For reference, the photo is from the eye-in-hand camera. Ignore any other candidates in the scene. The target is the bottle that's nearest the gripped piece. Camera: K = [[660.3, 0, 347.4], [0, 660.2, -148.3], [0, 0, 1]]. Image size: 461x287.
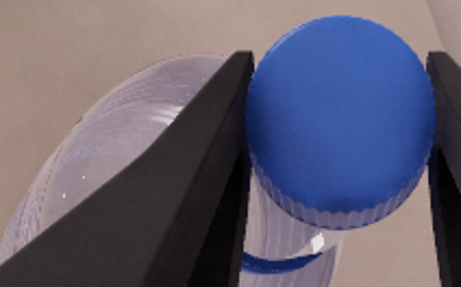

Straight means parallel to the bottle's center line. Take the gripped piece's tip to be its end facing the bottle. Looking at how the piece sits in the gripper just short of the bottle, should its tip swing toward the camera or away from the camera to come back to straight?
Its tip should swing 23° toward the camera.
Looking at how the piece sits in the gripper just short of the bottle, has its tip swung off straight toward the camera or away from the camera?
Its tip has swung 23° away from the camera.
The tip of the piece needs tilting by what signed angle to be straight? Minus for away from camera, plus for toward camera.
+23°
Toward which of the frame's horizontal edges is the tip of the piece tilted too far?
Toward the bottom edge
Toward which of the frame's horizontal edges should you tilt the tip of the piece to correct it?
Toward the top edge
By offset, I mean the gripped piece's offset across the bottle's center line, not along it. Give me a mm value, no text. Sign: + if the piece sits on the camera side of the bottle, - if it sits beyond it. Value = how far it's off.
-4.1
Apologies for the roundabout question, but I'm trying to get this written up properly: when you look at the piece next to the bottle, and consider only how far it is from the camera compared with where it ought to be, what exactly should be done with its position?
Move it closer to the camera
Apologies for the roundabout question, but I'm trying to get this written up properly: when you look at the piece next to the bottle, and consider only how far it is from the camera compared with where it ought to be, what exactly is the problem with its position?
It's too far from the camera
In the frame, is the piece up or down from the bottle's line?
It's up from the line in the frame.
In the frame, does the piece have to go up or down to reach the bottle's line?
It has to go down in the frame.
